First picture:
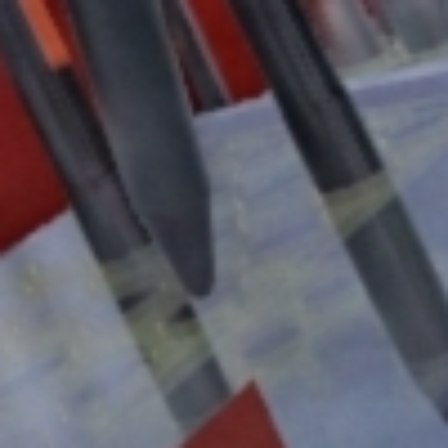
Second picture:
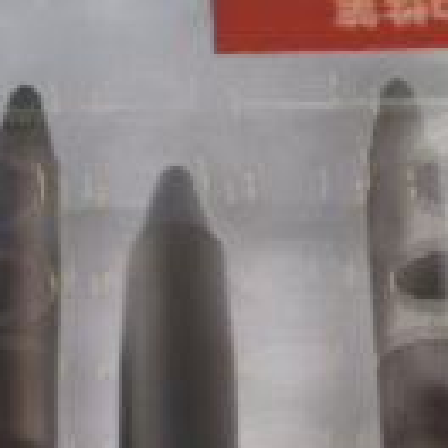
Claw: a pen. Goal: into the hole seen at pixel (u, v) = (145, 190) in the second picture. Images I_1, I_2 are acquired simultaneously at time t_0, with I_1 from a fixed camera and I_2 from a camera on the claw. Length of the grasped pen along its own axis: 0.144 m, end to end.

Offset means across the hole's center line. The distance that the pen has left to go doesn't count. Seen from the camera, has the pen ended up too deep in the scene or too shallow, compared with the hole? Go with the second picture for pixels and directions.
Too shallow
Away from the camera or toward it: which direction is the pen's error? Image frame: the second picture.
Toward the camera.
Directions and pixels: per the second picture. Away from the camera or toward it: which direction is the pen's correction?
Away from the camera.
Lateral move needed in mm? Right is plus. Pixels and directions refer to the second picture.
-3 mm
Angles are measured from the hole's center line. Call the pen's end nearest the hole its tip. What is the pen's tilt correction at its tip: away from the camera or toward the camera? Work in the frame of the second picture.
The tip needs 10° toward the camera.
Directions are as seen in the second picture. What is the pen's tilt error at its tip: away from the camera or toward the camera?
The tip is off by 10° away from the camera.
